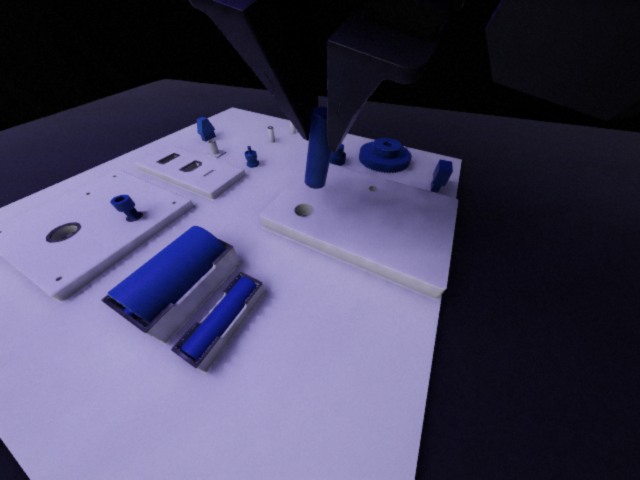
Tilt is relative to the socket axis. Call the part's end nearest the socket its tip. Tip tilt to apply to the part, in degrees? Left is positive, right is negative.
-8°
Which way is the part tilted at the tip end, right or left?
Left
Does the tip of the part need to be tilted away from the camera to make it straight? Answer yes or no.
no
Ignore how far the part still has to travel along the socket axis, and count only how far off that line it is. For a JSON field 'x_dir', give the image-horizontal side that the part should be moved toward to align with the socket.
left
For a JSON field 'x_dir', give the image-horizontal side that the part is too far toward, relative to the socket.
right
